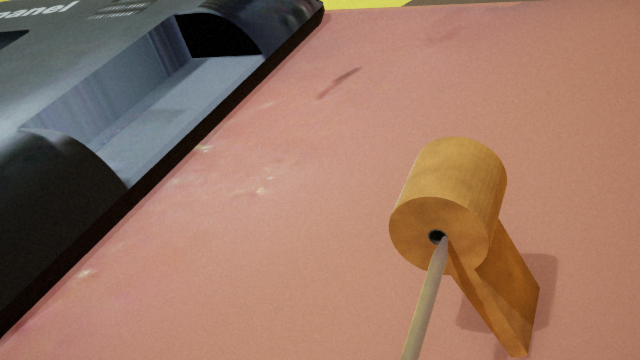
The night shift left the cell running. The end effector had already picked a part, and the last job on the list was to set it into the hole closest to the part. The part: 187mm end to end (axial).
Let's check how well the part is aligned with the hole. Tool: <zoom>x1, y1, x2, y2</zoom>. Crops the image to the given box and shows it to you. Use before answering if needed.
<zoom>380, 200, 500, 320</zoom>
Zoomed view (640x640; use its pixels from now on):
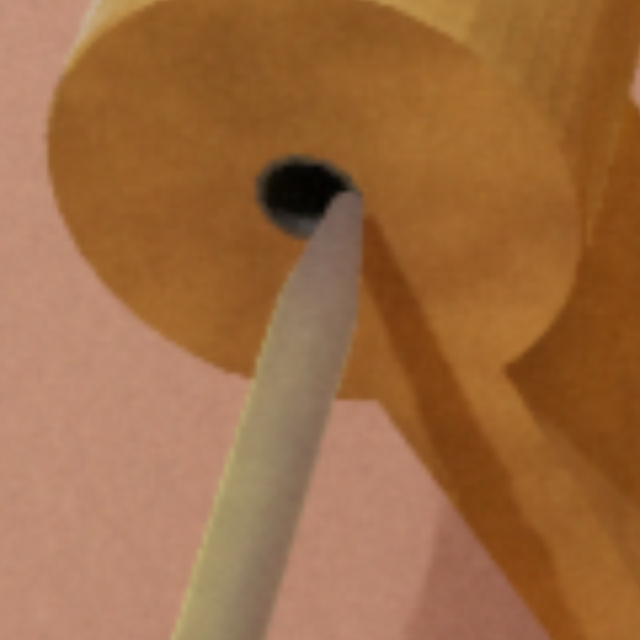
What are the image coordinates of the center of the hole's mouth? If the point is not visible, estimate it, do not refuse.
(308, 198)
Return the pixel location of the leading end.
(349, 202)
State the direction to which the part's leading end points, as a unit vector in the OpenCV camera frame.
[0.32, -0.62, 0.71]
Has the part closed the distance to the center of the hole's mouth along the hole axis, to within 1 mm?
Yes
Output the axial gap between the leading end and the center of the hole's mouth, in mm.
0.2 mm
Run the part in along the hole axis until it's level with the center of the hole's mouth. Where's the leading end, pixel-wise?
(349, 200)
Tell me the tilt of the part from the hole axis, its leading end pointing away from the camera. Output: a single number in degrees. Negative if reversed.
-3
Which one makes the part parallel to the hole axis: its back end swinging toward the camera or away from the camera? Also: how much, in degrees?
Toward, 3°
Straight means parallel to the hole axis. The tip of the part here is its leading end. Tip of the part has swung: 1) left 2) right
1
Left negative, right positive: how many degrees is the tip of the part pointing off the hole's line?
-2°
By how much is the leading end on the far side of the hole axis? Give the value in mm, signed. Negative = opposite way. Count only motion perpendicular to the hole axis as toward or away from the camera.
-0.9
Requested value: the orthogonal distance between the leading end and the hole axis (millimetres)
2.2 mm
